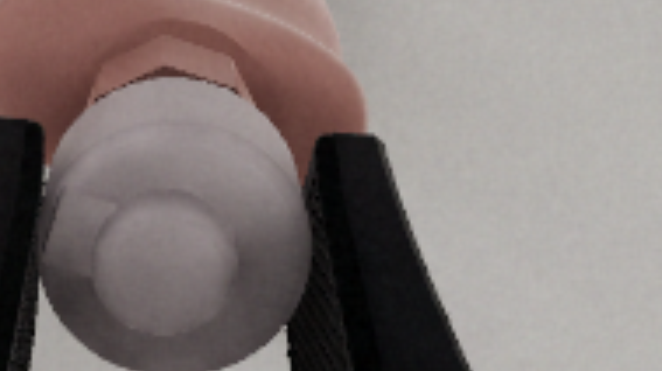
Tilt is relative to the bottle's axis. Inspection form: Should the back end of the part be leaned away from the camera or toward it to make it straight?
The back end should be leaned 2.9° toward the camera.
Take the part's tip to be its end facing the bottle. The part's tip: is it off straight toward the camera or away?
Toward, by 2.9°.
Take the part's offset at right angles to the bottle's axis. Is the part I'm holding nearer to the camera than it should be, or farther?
It's farther than it should be.
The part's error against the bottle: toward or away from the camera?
Away
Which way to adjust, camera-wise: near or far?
Near.
